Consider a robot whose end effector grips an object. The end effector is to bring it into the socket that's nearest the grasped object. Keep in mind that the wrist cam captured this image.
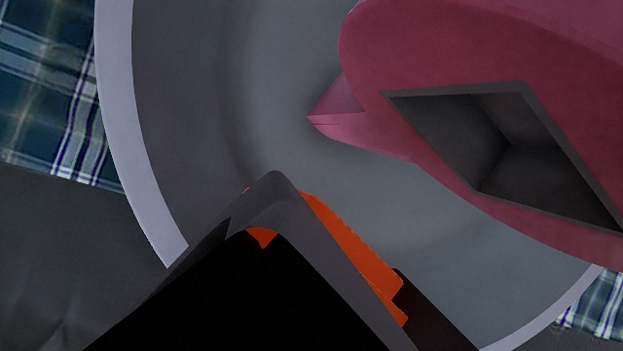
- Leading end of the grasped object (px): (334, 227)
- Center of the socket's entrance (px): (490, 156)
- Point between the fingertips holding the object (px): (317, 242)
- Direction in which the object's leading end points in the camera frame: [0.64, -0.74, 0.19]
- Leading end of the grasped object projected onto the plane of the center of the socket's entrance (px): (414, 126)
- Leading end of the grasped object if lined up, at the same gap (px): (397, 278)
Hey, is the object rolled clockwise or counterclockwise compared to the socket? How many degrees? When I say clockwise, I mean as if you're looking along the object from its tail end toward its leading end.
0°
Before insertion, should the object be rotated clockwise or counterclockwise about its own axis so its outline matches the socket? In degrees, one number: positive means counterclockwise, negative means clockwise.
0
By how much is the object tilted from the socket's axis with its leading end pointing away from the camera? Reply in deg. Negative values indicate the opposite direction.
7
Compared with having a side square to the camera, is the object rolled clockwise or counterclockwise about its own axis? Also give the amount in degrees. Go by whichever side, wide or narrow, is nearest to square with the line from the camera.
28° clockwise
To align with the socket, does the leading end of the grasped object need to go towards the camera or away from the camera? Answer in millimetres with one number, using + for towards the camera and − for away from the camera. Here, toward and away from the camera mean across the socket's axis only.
9.8
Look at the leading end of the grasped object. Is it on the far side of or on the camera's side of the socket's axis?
Far side
